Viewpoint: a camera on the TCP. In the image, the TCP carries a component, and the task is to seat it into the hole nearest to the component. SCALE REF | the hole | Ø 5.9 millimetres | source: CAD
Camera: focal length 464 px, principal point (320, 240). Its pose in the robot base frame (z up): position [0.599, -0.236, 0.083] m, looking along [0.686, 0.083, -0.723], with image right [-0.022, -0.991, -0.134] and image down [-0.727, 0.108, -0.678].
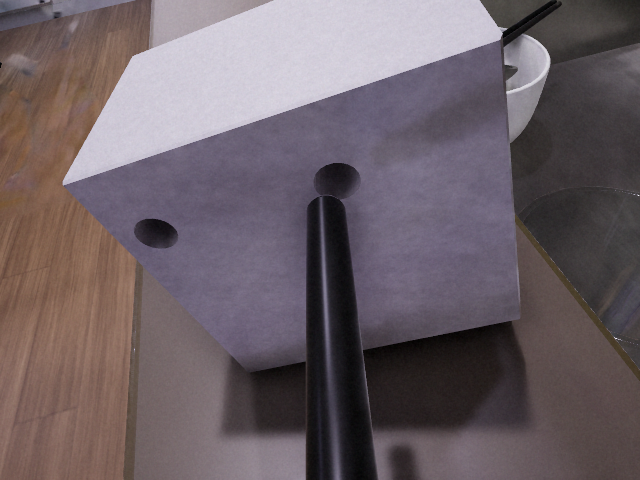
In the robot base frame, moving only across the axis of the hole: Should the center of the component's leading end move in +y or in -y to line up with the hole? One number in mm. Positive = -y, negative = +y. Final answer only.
2
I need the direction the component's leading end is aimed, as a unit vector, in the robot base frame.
[1.00, 0.02, -0.07]
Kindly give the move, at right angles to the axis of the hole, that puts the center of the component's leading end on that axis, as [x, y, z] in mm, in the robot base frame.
[0.0, -1.6, -0.2]
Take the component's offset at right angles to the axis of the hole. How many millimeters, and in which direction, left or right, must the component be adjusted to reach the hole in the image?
2 mm, right
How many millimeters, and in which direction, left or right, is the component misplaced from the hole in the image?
2 mm, left
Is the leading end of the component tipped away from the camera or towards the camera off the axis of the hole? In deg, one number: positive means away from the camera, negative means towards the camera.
4
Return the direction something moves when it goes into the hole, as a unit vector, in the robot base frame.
[1.00, 0.00, 0.00]
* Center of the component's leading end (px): (325, 206)
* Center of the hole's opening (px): (337, 182)
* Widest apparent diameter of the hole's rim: 47 px
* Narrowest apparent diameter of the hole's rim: 37 px
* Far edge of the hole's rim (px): (337, 199)
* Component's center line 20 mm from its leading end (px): (334, 352)
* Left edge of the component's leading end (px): (306, 207)
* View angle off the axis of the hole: 40 degrees
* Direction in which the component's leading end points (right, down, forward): [-0.03, -0.68, 0.74]
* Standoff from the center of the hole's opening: 4 mm
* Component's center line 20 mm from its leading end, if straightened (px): (332, 360)
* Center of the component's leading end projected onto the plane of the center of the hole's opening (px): (324, 182)
